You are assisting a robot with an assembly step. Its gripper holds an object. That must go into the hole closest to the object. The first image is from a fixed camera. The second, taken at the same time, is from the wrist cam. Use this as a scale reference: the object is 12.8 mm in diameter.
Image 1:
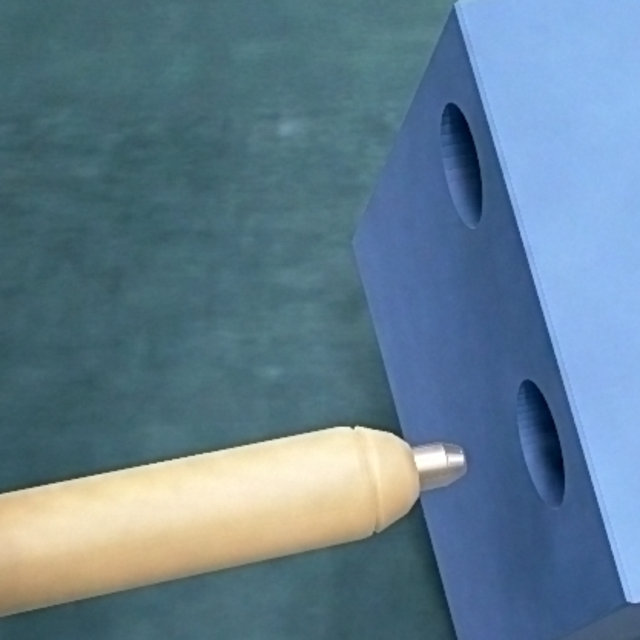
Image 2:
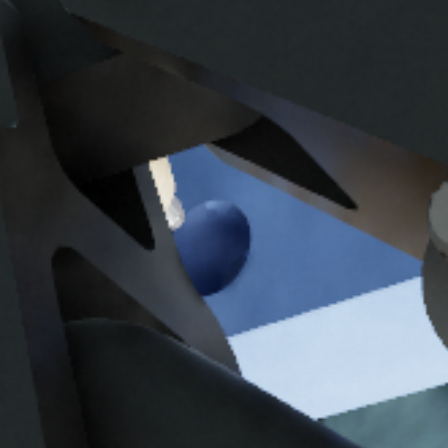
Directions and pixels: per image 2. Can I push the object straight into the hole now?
Yes. It's lined up and straight, so slide it straight in.
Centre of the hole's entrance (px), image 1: (540, 444)
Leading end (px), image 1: (463, 459)
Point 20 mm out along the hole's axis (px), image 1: (373, 482)
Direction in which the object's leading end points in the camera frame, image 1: [0.95, -0.18, 0.24]
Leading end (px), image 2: (176, 219)
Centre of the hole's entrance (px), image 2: (208, 247)
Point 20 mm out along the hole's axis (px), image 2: (135, 181)
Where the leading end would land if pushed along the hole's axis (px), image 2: (209, 249)
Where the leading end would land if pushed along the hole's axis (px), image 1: (540, 441)
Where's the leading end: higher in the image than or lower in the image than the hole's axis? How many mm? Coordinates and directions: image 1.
0.3 mm higher
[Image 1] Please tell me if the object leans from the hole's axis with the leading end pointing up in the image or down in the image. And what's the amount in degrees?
1 deg down
